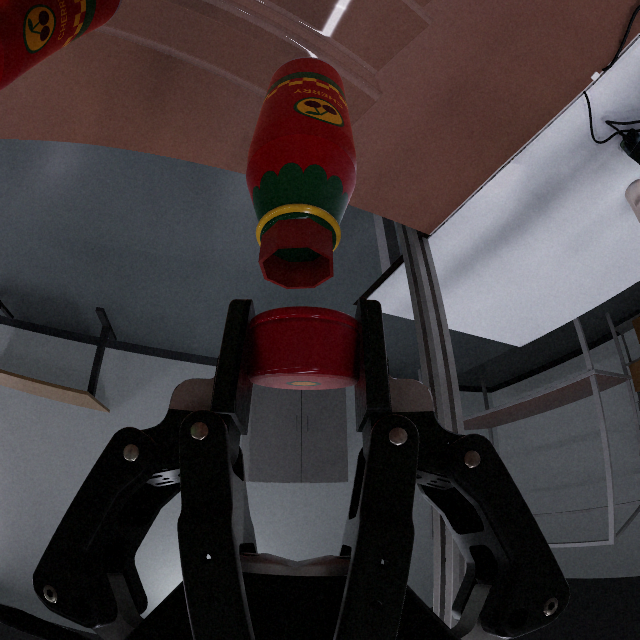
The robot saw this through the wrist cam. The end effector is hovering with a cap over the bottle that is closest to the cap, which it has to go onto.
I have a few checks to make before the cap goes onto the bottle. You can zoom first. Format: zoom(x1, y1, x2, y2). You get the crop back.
zoom(190, 150, 450, 410)
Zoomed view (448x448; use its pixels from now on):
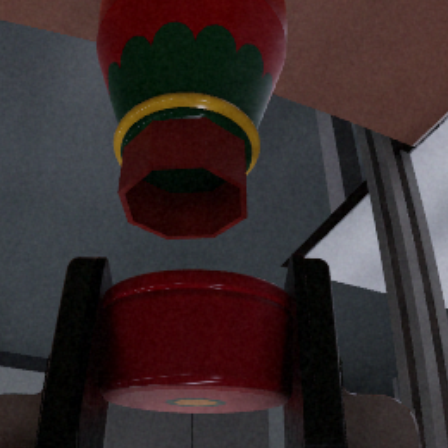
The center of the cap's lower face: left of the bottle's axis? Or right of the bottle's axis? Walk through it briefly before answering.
Leading end at (197,302), bottle at (184,205)
Gap along the axis ≈ 28.7 mm
Pushed straight on, it lands at (199,182)
Its miss has a component of 14.7 px right
Scale that way ≈ 4.54 px/mm
Offset = 14.7 / 4.54 = 3.2 mm
Answer: right
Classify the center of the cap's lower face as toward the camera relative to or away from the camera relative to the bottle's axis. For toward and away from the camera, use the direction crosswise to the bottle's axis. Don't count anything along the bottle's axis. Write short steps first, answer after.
Leading end at (197,302), bottle at (184,205)
Gap along the axis ≈ 28.7 mm
Pushed straight on, it lands at (199,182)
Its miss has a component of 23.0 px toward the camera
Scale that way ≈ 2.75 px/mm
Offset = 23.0 / 2.75 = 8.4 mm
Answer: toward
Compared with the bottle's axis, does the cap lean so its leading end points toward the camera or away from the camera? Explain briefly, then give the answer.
If it were straight, the cap would be seen about 64° from end-on
It's seen about 72° from end-on
Its back end leans 72 - 64 = 8° away from the camera, so its leading end points toward the camera
Answer: toward
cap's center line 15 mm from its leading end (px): (196,381)
